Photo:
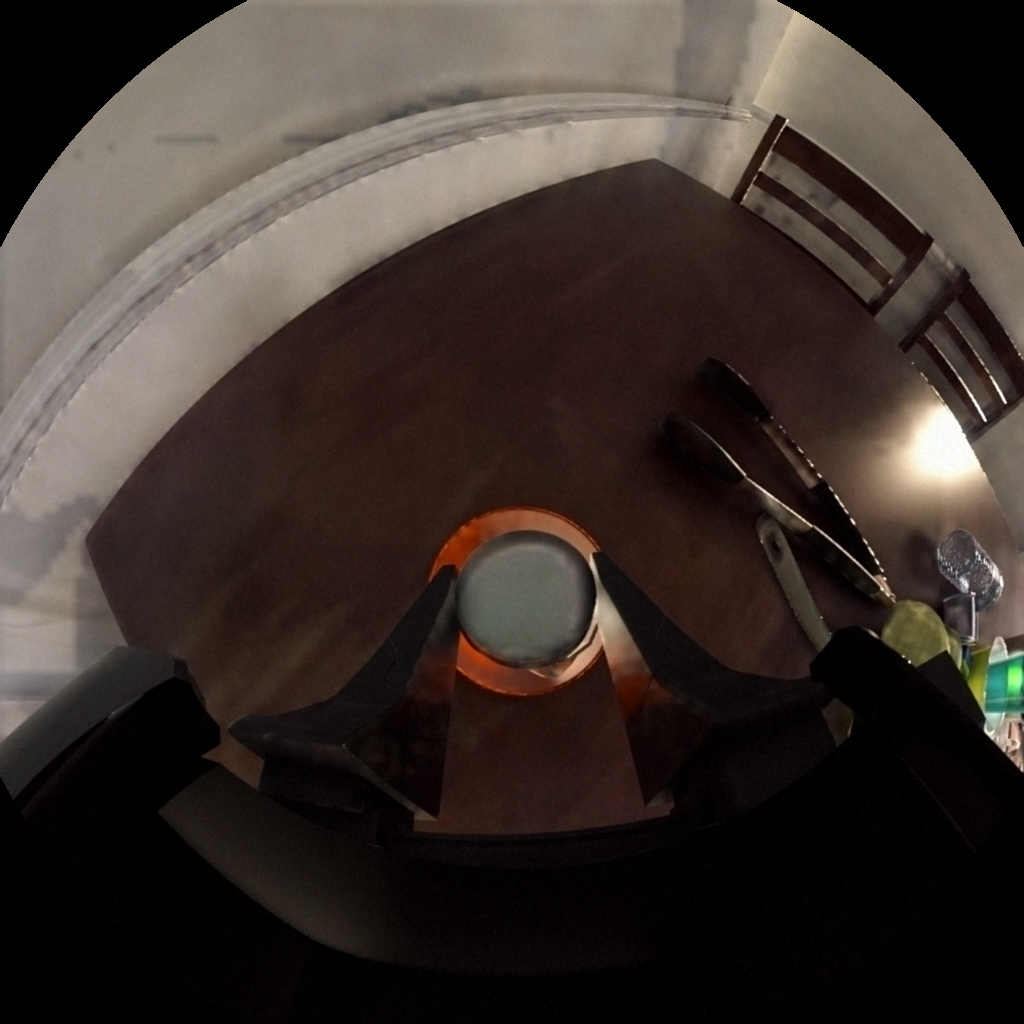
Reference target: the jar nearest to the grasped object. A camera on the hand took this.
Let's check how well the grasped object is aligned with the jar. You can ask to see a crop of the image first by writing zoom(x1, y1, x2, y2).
zoom(390, 450, 660, 720)
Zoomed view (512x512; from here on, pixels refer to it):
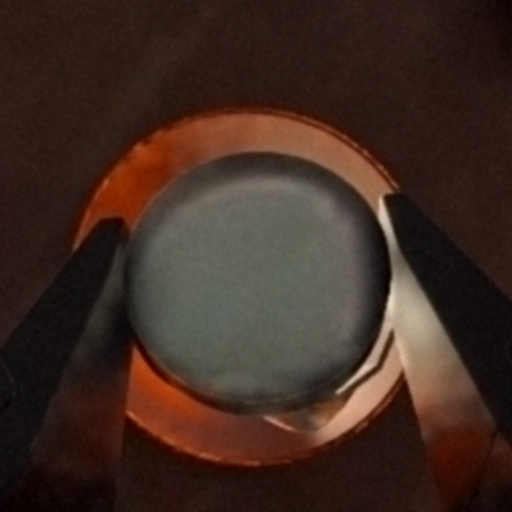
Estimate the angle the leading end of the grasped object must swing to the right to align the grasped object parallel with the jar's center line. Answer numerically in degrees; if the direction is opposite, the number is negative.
-10
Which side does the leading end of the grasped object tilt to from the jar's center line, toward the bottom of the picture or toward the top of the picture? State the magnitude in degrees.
down, 17°
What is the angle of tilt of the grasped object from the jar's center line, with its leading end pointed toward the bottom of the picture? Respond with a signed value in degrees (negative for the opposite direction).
17
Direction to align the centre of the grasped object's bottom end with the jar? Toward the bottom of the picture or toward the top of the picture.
down
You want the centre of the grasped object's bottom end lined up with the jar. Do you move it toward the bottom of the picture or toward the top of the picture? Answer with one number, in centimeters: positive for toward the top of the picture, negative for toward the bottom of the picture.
-0.18
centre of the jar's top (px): [305, 307]
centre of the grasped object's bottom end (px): [259, 294]
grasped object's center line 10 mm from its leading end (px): [256, 271]
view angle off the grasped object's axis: 21°
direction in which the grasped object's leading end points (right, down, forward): [0.08, 0.57, 0.82]
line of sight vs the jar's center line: 12°
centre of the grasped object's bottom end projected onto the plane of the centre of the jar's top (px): [253, 298]
